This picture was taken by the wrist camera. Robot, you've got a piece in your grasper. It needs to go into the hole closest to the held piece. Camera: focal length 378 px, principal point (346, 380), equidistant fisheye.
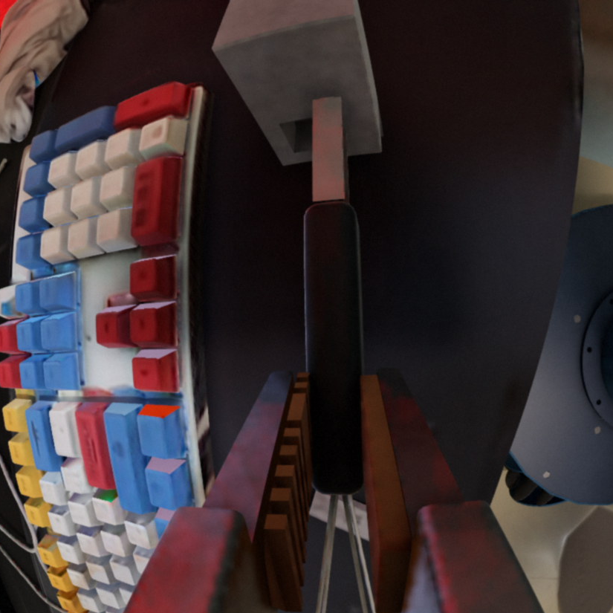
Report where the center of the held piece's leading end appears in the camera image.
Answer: (330, 110)

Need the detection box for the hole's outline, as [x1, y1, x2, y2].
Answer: [278, 117, 324, 153]

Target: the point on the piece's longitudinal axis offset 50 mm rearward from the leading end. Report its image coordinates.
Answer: (335, 325)

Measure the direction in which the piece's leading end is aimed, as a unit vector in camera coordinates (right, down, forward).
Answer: [-0.03, -1.00, -0.03]

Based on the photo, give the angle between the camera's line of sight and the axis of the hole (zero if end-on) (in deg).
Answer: 48 deg

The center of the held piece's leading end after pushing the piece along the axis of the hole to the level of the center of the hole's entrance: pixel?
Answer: (330, 92)

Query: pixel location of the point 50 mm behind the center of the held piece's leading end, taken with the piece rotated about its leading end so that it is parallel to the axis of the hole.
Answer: (330, 320)

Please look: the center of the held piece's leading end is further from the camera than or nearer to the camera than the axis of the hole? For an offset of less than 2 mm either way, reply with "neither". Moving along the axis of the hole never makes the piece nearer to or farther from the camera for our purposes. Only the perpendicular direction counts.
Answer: nearer

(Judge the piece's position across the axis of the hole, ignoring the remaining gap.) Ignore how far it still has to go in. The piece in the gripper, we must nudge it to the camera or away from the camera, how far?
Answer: Away from the camera, 17 mm.

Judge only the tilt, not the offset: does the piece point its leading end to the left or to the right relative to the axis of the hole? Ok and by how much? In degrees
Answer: left, 1 deg

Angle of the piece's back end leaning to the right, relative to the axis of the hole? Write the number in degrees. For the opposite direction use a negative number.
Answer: 1

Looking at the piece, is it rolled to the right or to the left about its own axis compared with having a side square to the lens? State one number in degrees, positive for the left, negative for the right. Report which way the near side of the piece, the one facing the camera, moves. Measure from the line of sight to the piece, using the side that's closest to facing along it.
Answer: 8

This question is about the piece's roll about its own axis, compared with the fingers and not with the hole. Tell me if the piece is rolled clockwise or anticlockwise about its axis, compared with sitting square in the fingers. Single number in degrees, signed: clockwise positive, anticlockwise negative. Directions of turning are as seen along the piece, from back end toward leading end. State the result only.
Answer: -7

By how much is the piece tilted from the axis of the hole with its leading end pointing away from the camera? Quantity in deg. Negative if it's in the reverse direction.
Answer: -6

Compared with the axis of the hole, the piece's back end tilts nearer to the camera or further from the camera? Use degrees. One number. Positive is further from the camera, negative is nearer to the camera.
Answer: 6
